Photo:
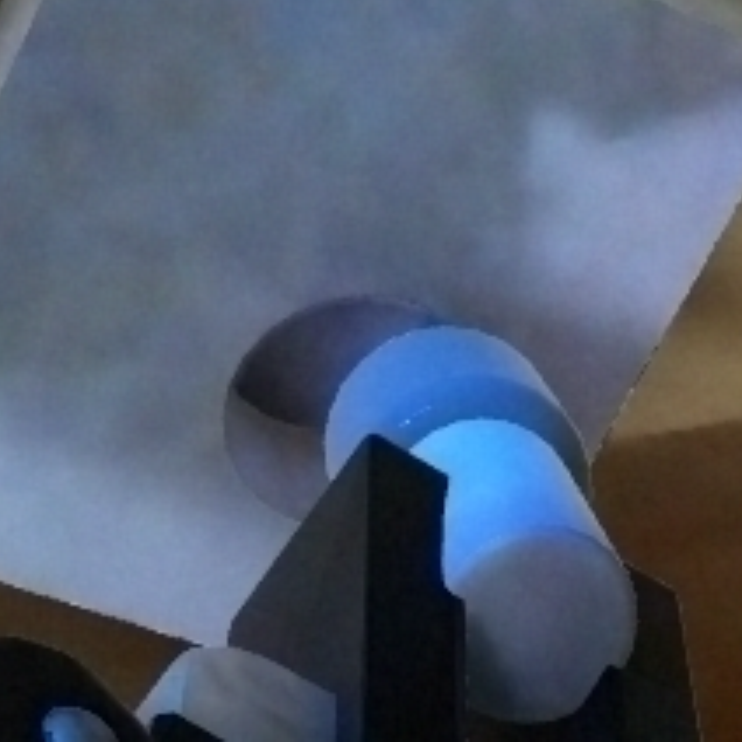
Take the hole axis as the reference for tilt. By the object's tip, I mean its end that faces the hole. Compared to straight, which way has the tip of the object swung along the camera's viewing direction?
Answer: Away from the camera
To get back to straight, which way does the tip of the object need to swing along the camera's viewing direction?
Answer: Toward the camera
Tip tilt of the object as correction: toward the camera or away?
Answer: As correction, the tip should be tilted 11° toward the camera.
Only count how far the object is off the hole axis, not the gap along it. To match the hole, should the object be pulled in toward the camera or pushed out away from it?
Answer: Pushed out
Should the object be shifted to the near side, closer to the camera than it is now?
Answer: No
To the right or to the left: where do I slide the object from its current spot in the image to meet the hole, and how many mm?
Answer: To the left, 6.7 mm
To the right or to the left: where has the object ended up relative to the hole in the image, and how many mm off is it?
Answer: To the right, 6.7 mm
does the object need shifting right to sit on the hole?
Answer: no
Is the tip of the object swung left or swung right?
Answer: It's swung left.
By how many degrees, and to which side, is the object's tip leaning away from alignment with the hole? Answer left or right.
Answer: 3 degrees, left
